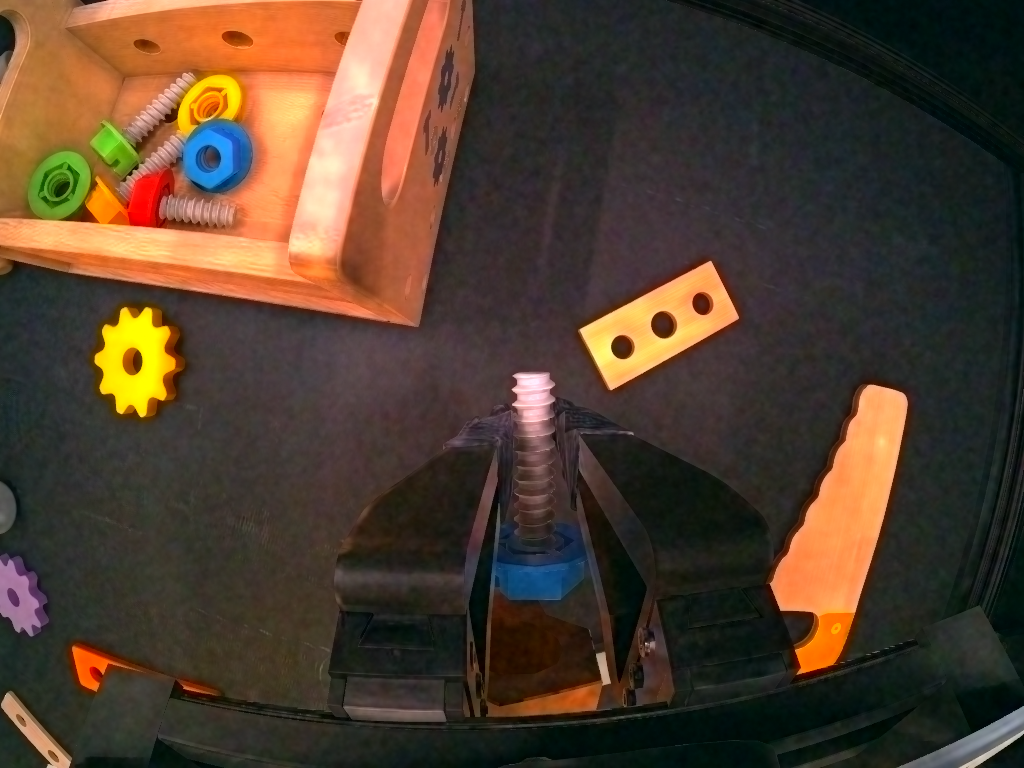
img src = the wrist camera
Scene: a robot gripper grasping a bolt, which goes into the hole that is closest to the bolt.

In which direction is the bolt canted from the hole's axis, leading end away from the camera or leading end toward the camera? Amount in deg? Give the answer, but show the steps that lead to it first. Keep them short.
If it were straight, the bolt would be seen about 68° from end-on
It's seen about 64° from end-on
Its tail end leans 68 - 64 = 4° toward the camera, so its leading end points away from the camera
=> 4° away
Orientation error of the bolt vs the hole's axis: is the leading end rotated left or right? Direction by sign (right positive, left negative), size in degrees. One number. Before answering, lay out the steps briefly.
Leading end at x=535, y=581
50 mm back along its center line: x=533, y=410
If it were straight, that would be at x=561, y=411
The difference has a component of 27.4 px left
At about 3.7 px/mm, that's 27.4 / 3.7 = 7.4 mm
Its tail end leans asin(7.4 / 50) = 9° that way, so its leading end points right
=> 9
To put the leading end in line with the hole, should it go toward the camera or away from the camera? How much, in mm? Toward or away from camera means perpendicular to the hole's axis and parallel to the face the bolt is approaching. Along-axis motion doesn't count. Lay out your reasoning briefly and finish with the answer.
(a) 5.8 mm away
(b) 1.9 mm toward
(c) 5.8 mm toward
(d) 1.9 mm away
Leading end at x=535, y=581, hole at x=503, y=643
Gap along the axis ≈ 21.0 mm
Pushed straight in, it lands at x=524, y=643
Its miss has a component of 3.0 px away from the camera
Scale that way ≈ 1.57 px/mm
Offset = 3.0 / 1.57 = 1.9 mm
=> b
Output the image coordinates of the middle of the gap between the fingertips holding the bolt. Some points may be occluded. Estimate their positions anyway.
x=534, y=413
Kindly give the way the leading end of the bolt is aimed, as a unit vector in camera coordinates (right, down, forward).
[0.02, 1.00, 0.09]
